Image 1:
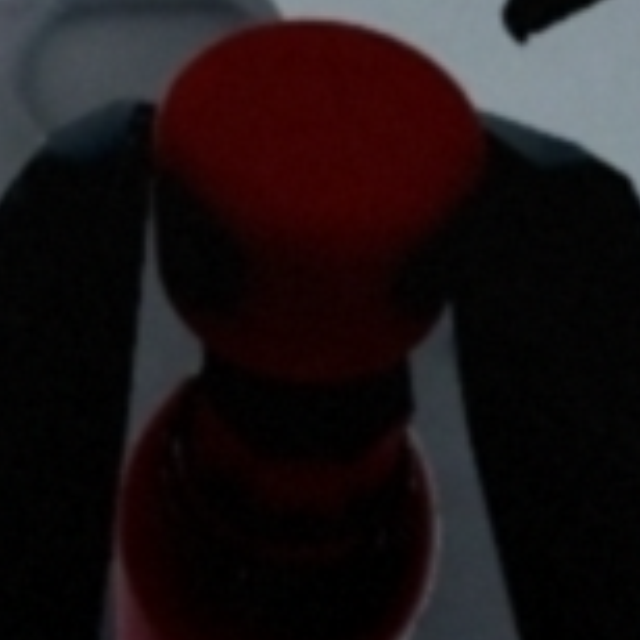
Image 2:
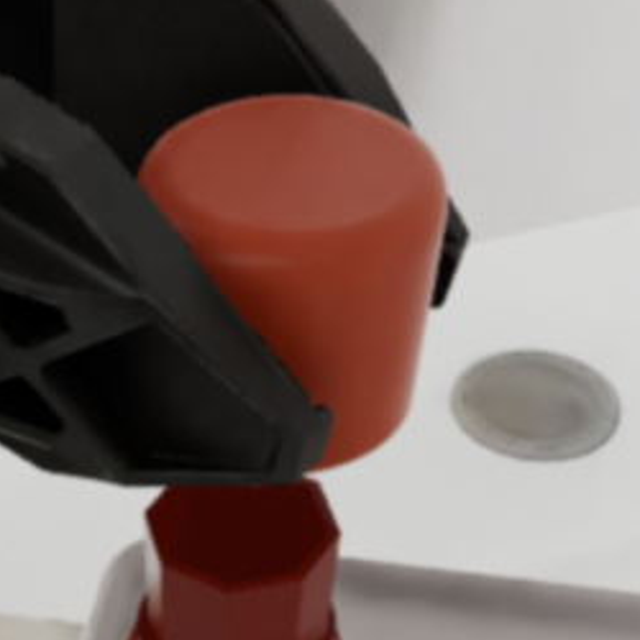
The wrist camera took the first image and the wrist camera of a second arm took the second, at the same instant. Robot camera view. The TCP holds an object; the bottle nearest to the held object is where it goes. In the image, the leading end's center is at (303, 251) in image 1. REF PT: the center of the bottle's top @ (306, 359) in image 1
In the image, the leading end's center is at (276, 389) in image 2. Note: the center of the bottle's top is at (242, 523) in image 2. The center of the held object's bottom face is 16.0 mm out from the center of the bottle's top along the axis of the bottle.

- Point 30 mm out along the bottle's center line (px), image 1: (342, 177)
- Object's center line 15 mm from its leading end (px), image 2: (287, 229)
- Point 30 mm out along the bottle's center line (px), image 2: (256, 247)
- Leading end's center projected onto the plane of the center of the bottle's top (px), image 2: (267, 520)
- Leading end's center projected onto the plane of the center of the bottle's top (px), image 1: (288, 340)

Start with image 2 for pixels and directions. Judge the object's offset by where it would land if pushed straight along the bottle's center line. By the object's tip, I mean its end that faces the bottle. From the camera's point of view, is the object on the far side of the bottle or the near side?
The far side

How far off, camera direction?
1 mm too far from the camera.
